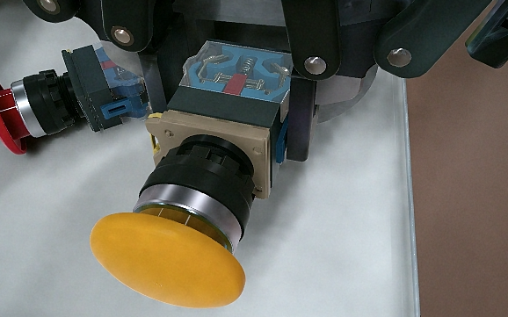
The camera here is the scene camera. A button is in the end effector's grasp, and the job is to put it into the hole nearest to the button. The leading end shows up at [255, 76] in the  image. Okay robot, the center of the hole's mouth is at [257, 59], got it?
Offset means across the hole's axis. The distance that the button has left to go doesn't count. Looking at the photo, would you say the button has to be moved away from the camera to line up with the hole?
No
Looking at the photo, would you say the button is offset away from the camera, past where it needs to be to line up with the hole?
Yes
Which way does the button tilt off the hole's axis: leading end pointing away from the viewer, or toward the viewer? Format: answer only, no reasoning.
Away
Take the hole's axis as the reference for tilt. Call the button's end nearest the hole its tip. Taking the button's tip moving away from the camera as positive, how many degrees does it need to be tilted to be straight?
-6.5°
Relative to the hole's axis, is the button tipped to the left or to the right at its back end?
Left
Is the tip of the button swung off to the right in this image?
Yes.
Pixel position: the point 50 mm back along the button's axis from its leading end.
[205, 185]
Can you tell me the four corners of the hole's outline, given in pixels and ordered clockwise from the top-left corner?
[195, 18], [317, 29], [311, 94], [207, 83]
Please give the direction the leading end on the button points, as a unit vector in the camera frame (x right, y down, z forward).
[0.27, -0.71, 0.65]
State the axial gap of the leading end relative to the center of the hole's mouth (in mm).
5 mm
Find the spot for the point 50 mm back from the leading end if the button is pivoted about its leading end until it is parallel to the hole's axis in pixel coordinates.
[227, 202]
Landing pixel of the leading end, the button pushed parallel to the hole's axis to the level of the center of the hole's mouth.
[258, 65]
